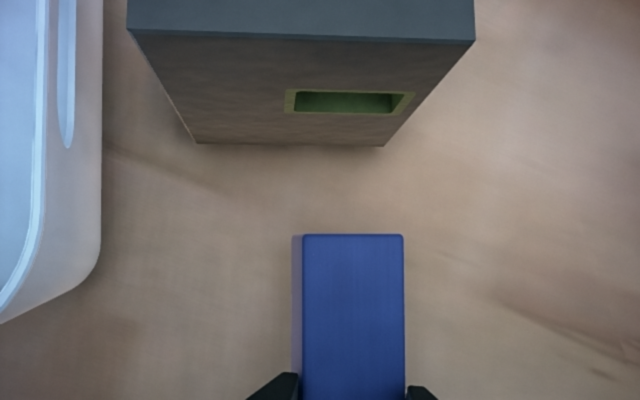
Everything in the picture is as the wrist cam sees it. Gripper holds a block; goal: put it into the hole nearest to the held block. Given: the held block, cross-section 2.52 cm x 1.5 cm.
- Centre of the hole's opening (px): (346,103)
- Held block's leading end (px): (346,233)
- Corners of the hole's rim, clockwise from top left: (296,91), (405,93), (391,113), (293,111)
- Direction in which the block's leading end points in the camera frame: [0.00, -1.00, 0.07]
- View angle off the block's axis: 90°
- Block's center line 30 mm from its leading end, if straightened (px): (347,358)
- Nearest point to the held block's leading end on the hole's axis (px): (348,232)
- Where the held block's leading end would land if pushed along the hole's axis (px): (344,107)
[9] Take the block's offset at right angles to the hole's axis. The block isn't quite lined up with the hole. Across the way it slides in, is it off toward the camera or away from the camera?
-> away
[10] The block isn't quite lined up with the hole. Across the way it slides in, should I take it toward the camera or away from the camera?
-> toward
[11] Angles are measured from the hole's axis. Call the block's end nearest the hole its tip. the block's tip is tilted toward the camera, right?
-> yes
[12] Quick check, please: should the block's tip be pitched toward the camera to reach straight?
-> No
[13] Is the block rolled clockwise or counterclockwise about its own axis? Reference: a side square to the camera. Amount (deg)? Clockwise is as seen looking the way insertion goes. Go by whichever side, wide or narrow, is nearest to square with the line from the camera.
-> Clockwise, 17°
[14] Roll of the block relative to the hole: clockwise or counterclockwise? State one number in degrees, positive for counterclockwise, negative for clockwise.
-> -10
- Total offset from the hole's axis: 4 mm
